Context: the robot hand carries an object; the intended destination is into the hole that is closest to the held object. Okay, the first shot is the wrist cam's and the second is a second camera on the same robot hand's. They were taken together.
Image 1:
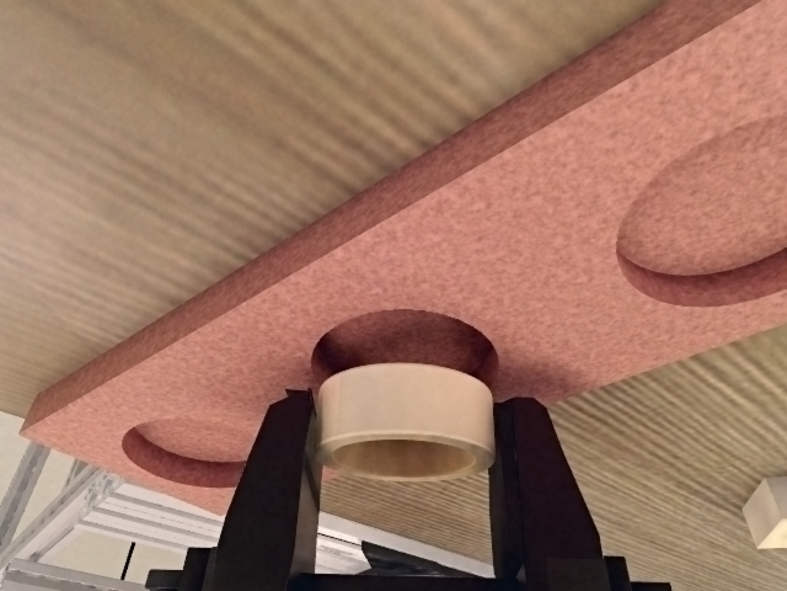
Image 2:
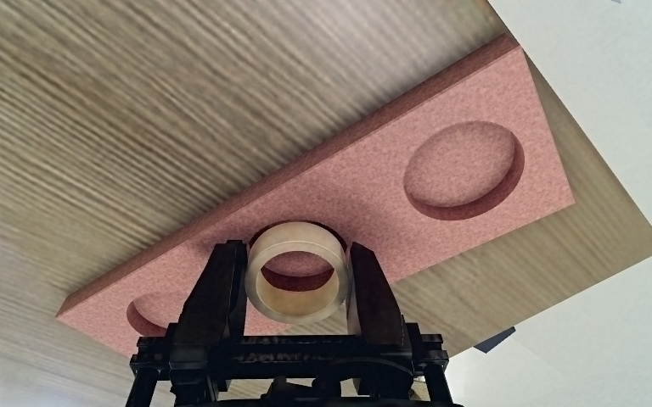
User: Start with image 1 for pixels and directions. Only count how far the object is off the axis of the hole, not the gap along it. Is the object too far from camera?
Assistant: Yes

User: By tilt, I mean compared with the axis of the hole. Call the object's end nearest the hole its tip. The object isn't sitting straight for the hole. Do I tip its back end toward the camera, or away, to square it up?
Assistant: Toward

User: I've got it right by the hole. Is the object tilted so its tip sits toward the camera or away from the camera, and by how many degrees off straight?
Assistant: Tip toward the camera, 11°

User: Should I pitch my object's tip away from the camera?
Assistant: Yes.
